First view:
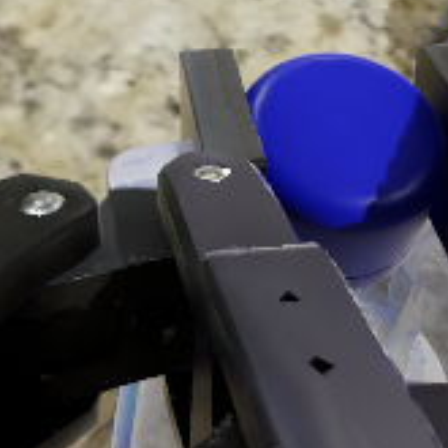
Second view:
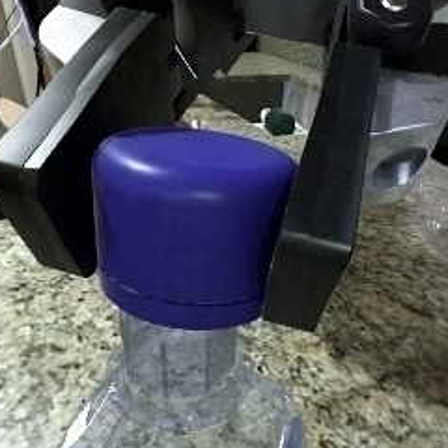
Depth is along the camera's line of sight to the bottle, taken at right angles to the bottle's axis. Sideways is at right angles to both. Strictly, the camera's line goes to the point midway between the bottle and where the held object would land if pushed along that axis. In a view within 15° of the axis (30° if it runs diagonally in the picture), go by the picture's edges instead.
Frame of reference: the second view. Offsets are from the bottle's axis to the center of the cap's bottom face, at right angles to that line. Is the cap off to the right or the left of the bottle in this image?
The right
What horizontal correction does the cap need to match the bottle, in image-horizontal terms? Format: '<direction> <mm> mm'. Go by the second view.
left 2.9 mm
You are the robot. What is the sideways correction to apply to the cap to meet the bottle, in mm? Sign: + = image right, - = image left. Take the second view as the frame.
-2.9 mm
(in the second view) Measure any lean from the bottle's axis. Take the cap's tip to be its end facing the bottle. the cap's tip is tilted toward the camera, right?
yes
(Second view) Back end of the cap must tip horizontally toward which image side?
Left
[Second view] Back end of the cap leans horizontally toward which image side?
Right
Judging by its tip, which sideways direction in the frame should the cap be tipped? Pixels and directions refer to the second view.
Right
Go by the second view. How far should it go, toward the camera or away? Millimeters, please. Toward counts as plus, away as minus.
-8.2 mm
